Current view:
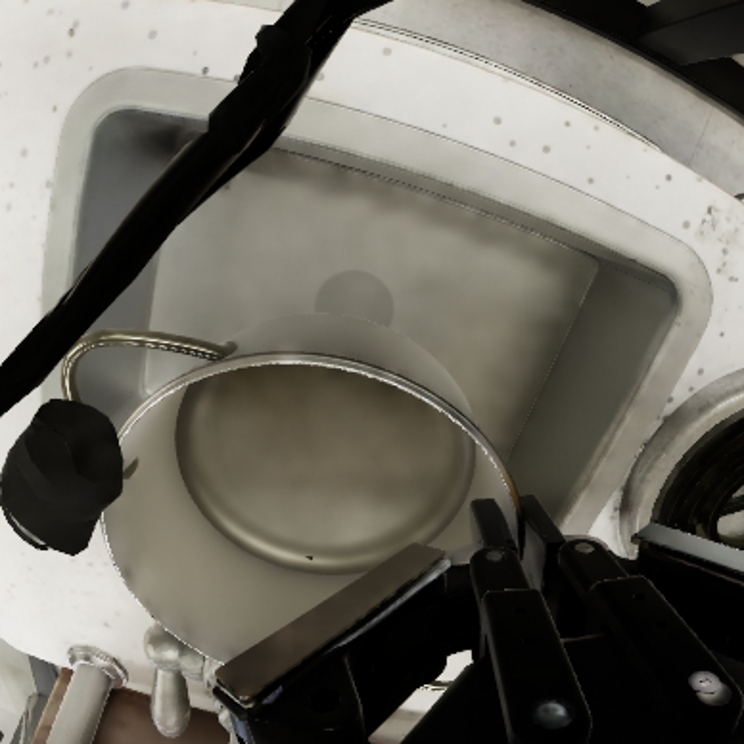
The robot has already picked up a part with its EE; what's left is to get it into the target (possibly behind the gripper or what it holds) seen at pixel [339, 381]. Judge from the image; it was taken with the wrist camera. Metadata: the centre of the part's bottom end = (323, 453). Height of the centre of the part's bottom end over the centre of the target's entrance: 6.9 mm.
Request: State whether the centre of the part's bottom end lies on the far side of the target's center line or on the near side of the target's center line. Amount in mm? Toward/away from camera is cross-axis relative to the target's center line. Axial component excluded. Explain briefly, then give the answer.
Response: Leading end at (323, 453), target at (339, 381)
Gap along the axis ≈ 6.9 mm
Pushed straight in, it lands at (325, 444)
Its miss has a component of 64.7 px to the far side
Scale that way ≈ 2.3 px/mm
Offset = 64.7 / 2.3 = 28.1 mm
So: far side, 28.1 mm
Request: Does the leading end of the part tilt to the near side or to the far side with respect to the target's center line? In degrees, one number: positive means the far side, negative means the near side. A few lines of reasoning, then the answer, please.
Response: Leading end at (323, 453)
50 mm back along its center line: (308, 539)
If it were straight, that would be at (306, 539)
The difference has a component of 1.0 px to the near side
At about 2.39 px/mm, that's 1.0 / 2.39 = 0.4 mm
Its rear end leans asin(0.4 / 50) = 0° that way
So: 0
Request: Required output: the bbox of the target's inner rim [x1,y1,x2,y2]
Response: [69, 104, 692, 588]
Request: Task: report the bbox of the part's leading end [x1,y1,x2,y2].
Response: [194, 325, 458, 553]
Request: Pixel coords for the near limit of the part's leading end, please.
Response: (353, 328)
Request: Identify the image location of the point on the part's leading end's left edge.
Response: (194, 426)
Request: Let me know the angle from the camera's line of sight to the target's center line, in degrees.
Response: 25°
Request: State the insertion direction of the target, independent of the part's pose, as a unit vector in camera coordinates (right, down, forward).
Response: [-0.05, -0.54, 0.84]
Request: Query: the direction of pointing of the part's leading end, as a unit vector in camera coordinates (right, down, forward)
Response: [-0.06, -0.54, 0.84]
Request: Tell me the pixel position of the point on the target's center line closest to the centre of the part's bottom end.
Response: (337, 389)
